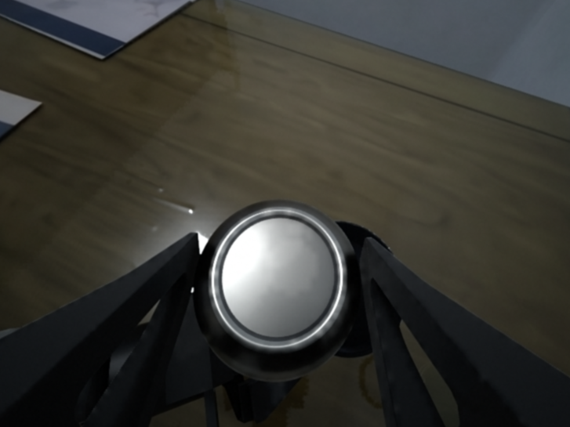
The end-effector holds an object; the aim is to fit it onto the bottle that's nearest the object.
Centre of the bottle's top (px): [343, 280]
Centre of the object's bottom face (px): [278, 278]
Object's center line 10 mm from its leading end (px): [279, 272]
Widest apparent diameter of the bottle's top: 140 px
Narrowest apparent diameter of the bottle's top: 121 px
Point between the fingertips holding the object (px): [280, 247]
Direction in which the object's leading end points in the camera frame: [-0.06, 0.59, 0.81]
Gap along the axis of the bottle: 20 mm
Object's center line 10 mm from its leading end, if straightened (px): [279, 272]
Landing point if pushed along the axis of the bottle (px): [278, 287]

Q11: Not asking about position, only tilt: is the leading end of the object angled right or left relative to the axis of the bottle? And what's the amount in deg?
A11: 0 degrees

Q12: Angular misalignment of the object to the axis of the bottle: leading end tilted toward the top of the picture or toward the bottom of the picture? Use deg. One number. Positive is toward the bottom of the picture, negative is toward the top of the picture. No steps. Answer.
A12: 0

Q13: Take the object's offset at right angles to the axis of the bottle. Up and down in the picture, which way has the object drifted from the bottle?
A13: Down
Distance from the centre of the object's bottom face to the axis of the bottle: 31 mm
